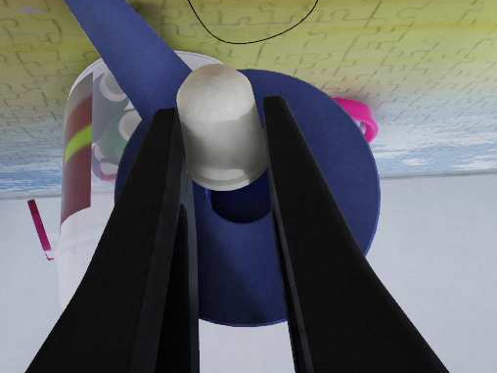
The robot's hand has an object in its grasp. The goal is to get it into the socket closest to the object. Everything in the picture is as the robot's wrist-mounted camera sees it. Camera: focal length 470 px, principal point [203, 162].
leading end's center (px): [226, 154]
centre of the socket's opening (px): [242, 186]
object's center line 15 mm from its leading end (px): [213, 94]
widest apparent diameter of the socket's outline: 75 px
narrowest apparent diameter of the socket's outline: 72 px
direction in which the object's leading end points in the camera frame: [0.18, 0.60, 0.78]
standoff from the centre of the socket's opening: 23 mm
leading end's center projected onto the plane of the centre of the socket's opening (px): [235, 187]
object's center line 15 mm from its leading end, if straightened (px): [218, 121]

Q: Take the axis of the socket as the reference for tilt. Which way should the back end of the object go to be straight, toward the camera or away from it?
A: Toward the camera, by 19°.

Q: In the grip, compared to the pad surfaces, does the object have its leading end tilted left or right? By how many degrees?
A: right, 2°
